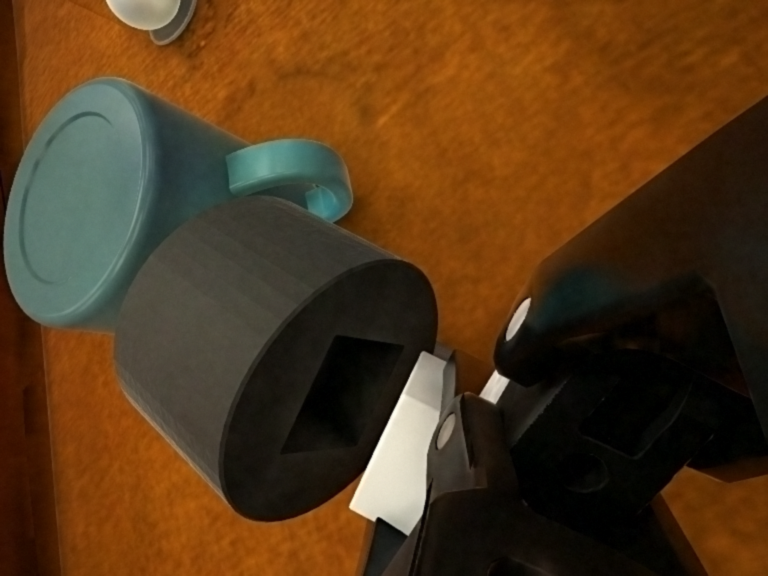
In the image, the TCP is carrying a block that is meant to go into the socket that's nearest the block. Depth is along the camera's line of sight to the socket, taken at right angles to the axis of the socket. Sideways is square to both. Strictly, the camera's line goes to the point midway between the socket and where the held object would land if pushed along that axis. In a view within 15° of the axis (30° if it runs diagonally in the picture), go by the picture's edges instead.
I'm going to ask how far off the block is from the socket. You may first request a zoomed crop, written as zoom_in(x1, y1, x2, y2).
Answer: zoom_in(240, 260, 510, 530)
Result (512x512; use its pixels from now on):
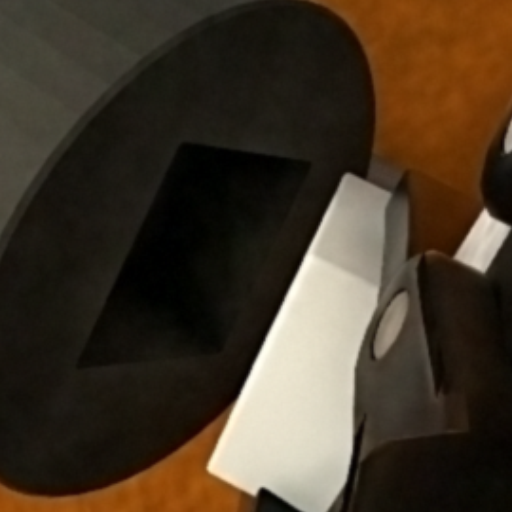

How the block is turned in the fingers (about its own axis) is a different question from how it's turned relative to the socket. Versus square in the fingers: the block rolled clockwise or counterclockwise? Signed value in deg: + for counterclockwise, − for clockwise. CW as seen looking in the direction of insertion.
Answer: 2.6

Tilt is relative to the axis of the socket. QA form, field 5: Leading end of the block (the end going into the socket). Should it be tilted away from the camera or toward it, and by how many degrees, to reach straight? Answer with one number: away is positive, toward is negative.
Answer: 26.3°

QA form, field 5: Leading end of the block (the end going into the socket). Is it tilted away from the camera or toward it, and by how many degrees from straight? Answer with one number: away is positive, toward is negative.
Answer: -26.3°

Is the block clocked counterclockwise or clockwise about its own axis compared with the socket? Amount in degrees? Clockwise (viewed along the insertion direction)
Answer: 9.6° counterclockwise

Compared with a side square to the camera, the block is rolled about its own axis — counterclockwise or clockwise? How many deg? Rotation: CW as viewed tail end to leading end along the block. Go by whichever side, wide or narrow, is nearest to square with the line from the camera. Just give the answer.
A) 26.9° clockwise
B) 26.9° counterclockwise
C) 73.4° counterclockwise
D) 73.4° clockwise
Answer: B

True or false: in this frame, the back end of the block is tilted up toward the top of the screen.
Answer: True

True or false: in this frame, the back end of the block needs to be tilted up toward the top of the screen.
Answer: False

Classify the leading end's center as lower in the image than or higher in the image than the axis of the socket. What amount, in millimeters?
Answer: 0 mm
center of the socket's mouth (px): [202, 257]
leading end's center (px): [280, 310]
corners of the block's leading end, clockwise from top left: [346, 169], [308, 253], [203, 473], [259, 353]
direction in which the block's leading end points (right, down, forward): [-0.90, -0.43, 0.10]
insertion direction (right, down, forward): [-0.73, -0.41, 0.55]
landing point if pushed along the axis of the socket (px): [203, 254]
